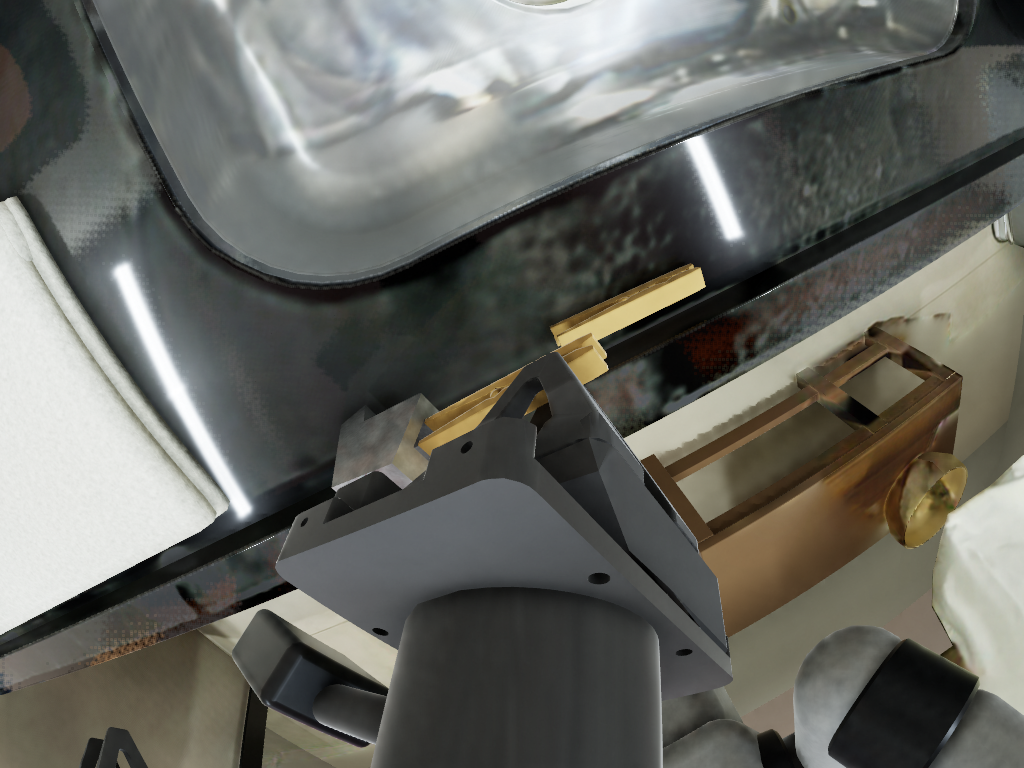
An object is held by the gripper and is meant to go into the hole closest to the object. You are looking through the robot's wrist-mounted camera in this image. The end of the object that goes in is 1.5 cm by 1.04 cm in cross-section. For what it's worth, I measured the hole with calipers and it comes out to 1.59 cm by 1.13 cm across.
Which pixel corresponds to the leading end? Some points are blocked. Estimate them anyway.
(430, 439)
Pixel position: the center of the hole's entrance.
(428, 441)
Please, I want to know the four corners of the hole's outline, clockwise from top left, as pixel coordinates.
(424, 418), (442, 436), (432, 464), (413, 447)
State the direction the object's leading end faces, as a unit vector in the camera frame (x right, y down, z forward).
[-0.80, 0.43, 0.42]
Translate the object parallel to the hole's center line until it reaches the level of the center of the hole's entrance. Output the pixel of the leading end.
(427, 441)
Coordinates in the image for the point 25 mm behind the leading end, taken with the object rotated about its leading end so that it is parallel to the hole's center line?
(477, 419)
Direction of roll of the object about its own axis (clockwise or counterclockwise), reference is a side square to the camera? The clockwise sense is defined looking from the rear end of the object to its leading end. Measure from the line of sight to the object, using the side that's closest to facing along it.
counterclockwise
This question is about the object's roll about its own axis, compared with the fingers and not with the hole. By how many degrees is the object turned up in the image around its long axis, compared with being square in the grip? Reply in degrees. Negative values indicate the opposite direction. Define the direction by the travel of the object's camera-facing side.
-2
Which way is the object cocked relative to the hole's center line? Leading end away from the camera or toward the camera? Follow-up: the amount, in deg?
4° toward
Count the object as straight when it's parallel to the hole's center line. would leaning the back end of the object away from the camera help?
no
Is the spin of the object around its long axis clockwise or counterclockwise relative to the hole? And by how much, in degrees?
1° counterclockwise
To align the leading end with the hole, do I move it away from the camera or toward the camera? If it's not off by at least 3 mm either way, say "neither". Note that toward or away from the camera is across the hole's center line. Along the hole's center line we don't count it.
neither
